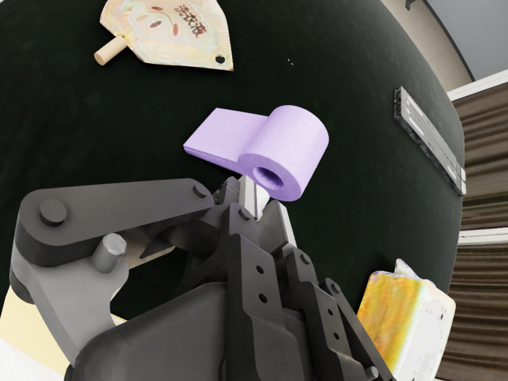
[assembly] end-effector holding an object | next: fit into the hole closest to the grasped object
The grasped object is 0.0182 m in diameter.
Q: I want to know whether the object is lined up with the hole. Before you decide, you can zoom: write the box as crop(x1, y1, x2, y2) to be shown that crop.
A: crop(210, 130, 310, 230)
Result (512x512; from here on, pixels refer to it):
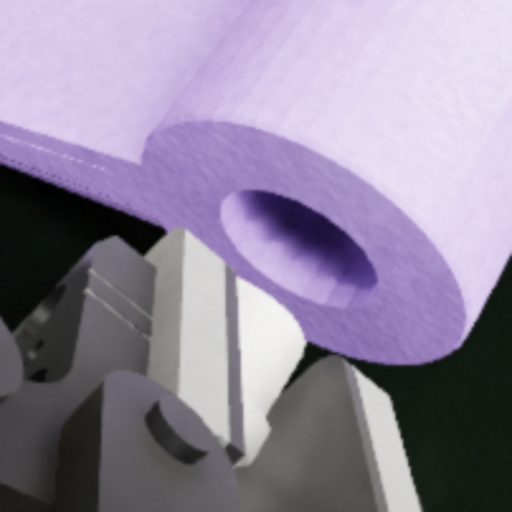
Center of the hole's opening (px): (298, 251)
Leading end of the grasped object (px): (246, 310)
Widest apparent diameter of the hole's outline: 180 px
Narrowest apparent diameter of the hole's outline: 82 px
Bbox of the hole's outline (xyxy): [220, 190, 379, 307]
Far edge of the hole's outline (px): (277, 283)
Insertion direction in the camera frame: [0.50, -0.77, 0.40]
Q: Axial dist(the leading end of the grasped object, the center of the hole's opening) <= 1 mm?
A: No
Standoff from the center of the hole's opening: 9.9 mm
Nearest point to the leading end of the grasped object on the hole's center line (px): (254, 320)
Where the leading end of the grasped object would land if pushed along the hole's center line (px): (290, 240)
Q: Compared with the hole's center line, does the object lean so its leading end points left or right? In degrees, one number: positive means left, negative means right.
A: 1
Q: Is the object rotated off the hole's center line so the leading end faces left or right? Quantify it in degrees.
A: Left, 1°
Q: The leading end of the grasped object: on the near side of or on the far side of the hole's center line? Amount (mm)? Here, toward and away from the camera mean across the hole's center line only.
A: Near side, 1.1 mm
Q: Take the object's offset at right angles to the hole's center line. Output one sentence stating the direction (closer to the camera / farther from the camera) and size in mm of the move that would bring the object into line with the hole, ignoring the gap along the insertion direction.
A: Move it 1.1 mm farther from the camera.
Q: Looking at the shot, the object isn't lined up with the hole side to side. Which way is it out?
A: Left
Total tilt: 2°
